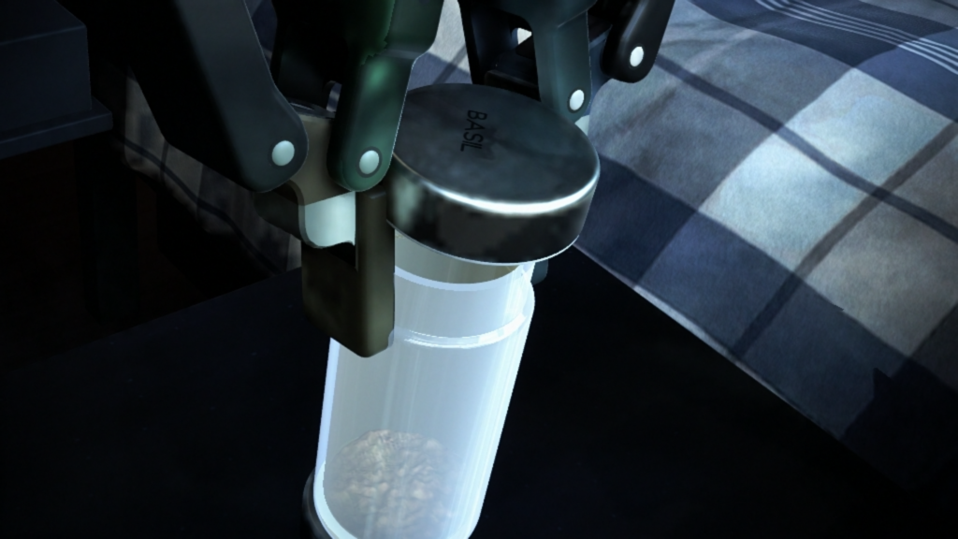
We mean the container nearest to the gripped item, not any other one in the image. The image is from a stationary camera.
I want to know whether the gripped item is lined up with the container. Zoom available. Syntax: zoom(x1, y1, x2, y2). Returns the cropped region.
zoom(270, 90, 700, 520)
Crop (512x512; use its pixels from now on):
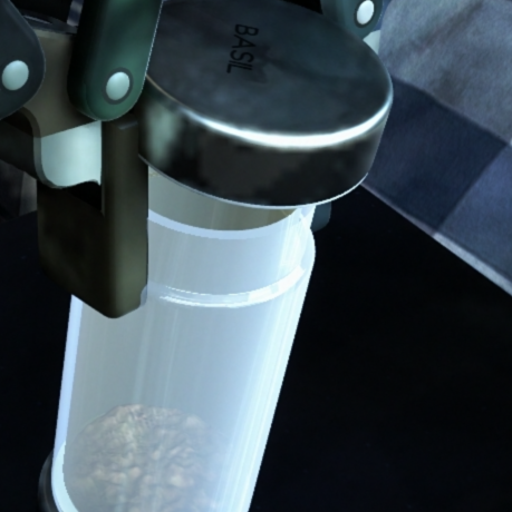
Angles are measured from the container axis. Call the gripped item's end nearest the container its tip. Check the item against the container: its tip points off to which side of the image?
Left
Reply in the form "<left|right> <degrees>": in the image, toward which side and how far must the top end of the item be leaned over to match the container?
left 2.1
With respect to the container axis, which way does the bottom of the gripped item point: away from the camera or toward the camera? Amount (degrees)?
1.3° away
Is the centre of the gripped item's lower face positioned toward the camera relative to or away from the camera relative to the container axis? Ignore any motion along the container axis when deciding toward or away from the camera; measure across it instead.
Toward
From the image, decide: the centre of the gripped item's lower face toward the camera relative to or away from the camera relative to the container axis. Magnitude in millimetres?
1.8 mm toward
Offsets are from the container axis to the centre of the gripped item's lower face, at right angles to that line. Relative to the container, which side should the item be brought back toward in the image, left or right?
Left
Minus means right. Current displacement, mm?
-4.6 mm
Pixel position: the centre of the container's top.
[210, 168]
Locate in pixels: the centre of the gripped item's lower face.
[245, 127]
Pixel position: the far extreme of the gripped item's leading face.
[257, 60]
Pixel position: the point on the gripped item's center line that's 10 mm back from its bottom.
[257, 77]
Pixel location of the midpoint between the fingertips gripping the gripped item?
[192, 258]
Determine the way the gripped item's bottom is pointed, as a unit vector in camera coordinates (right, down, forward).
[-0.20, 0.77, 0.61]
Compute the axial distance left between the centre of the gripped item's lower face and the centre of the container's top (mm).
10.9
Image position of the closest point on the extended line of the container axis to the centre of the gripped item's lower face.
[220, 116]
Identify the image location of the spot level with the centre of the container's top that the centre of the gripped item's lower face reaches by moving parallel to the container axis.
[235, 179]
